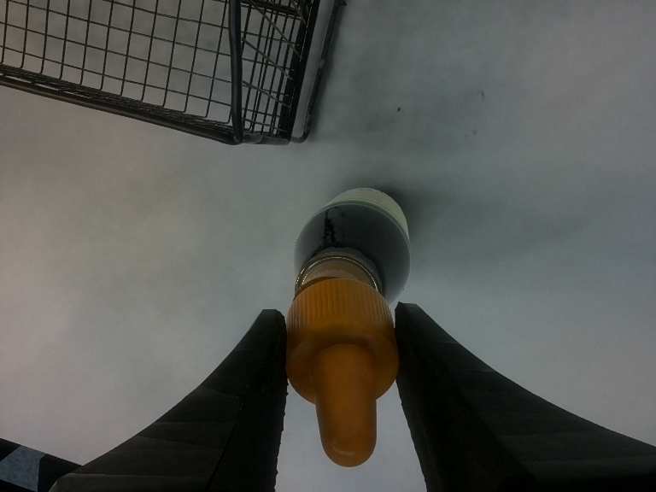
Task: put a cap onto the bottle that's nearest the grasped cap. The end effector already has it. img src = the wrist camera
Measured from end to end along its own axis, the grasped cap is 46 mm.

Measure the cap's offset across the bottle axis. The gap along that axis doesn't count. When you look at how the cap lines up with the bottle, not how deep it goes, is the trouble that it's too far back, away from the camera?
No

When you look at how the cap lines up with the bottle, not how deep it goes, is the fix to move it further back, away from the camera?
Yes

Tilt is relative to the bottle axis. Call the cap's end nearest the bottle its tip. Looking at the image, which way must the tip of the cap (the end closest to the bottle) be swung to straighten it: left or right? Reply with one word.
right

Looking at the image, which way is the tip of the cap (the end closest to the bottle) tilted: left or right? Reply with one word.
left

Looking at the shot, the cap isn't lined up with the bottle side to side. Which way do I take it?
Left

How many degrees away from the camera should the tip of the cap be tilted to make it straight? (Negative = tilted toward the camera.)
9.3°

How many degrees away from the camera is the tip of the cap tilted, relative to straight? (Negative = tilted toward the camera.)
-9.3°
